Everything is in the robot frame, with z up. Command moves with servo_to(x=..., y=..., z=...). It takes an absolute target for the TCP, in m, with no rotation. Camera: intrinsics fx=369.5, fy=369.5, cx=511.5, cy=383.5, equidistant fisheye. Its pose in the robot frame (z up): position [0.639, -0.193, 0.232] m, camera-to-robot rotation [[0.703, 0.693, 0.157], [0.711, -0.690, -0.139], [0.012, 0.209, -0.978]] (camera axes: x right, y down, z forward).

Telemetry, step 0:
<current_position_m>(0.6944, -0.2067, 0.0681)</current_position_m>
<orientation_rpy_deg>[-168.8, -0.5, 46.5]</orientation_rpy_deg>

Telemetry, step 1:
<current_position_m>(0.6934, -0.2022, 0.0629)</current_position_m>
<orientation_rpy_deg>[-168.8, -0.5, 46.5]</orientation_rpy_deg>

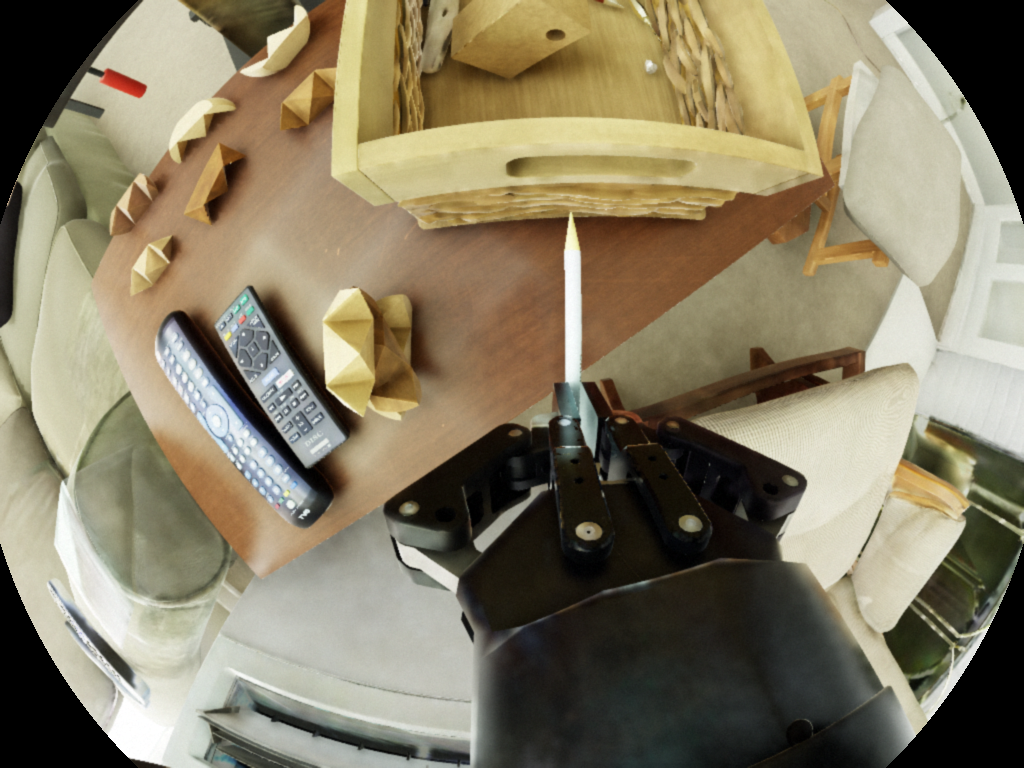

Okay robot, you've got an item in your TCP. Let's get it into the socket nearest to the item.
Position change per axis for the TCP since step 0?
(-0.0010, 0.0045, -0.0052)
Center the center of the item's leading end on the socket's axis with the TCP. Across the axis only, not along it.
servo_to(x=0.6921, y=-0.2036, z=0.0630)
